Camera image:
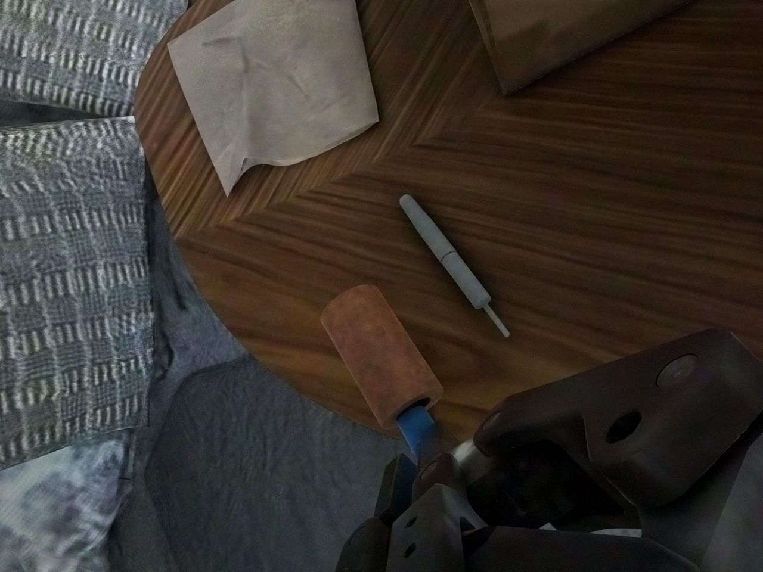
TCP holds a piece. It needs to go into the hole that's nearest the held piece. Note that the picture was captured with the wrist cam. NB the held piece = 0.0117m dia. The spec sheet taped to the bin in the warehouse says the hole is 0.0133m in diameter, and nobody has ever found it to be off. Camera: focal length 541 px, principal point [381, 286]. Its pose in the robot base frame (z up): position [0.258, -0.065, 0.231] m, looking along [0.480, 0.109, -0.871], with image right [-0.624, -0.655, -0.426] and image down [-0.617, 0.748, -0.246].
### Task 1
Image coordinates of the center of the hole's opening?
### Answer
[413, 409]

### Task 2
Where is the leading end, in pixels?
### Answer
[410, 415]

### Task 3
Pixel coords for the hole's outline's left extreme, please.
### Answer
[396, 420]

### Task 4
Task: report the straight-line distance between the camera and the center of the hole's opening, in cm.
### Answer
18.2 cm

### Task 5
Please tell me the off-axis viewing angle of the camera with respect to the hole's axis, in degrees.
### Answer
76°

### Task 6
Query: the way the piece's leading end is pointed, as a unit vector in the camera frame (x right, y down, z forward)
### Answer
[-0.47, -0.69, 0.55]

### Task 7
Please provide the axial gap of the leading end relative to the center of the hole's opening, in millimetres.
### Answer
1 mm

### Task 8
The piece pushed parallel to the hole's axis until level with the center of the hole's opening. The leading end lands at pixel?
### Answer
[408, 412]

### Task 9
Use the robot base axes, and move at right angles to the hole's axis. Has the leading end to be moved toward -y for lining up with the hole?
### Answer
yes

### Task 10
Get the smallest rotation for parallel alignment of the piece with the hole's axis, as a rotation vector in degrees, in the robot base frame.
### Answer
[-1, -6, -2]

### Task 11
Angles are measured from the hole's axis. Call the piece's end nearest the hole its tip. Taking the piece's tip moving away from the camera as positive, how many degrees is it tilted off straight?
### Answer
6°

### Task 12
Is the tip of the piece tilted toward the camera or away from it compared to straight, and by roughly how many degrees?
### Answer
Away from the camera, 6°
